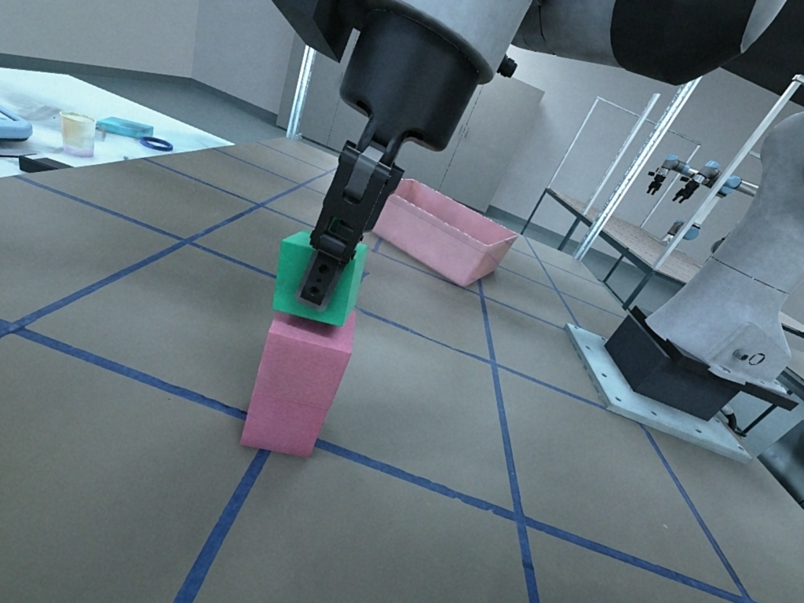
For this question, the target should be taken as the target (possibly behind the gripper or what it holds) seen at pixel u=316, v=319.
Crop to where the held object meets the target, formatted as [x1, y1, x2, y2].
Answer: [240, 230, 400, 390]
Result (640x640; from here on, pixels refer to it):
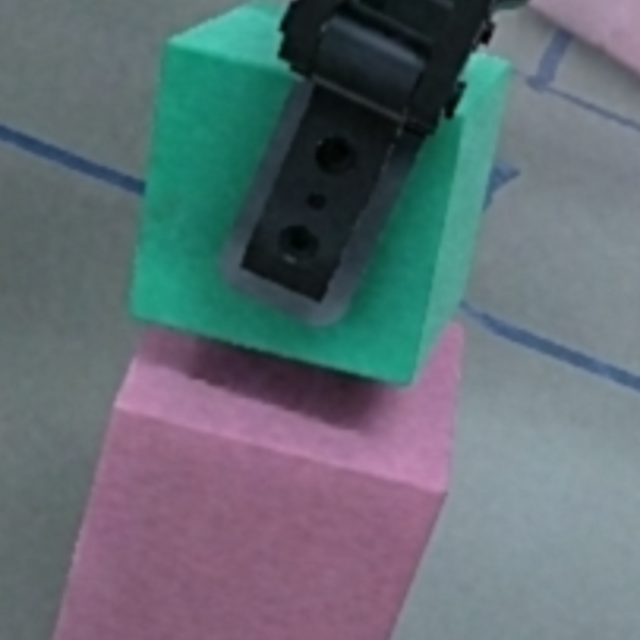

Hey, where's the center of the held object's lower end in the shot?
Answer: (308, 307)

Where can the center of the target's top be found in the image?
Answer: (307, 359)

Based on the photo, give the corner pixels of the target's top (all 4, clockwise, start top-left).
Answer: (182, 241), (466, 323), (450, 493), (110, 403)

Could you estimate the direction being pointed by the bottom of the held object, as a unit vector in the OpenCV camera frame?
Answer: [-0.23, 0.91, 0.33]

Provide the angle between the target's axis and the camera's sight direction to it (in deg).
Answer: 56°

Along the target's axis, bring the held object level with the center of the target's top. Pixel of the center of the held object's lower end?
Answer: (293, 353)

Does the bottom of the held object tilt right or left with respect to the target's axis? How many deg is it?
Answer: Right, 7°

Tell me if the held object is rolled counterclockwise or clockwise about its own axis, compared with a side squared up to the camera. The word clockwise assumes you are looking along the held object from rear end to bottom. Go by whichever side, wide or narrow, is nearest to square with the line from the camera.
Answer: Clockwise

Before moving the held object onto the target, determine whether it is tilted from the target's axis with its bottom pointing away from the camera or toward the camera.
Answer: Toward

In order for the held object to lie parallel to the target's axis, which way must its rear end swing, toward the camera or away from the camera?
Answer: Toward

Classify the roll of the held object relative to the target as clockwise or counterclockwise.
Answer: Clockwise

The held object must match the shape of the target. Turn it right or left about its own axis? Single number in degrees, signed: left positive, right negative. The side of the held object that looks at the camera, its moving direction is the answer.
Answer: -11
